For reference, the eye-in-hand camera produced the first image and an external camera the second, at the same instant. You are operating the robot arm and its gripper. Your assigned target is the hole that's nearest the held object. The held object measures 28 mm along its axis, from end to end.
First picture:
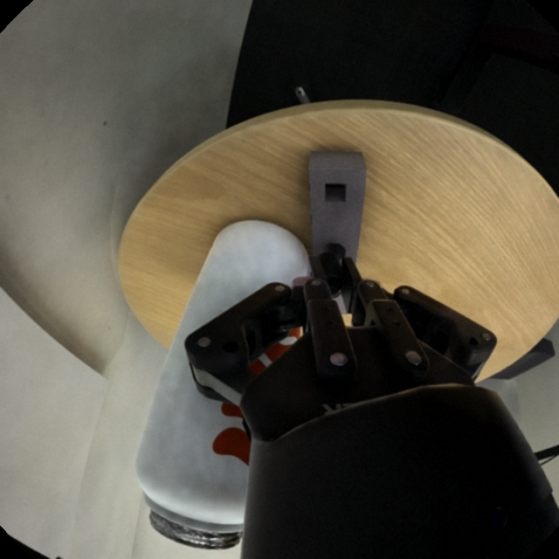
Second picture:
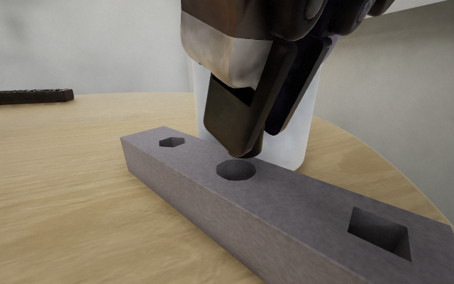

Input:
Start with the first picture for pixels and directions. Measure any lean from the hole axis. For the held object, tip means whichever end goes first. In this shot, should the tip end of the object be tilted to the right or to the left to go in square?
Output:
It should be tilted to the right.
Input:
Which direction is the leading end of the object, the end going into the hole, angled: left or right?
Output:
left
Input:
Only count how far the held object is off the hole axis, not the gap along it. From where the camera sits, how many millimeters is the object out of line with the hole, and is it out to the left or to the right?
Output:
4 mm, to the left
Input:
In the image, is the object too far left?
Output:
Yes
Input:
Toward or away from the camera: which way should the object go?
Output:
Away from the camera
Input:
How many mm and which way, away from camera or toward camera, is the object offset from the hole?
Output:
1 mm toward the camera.
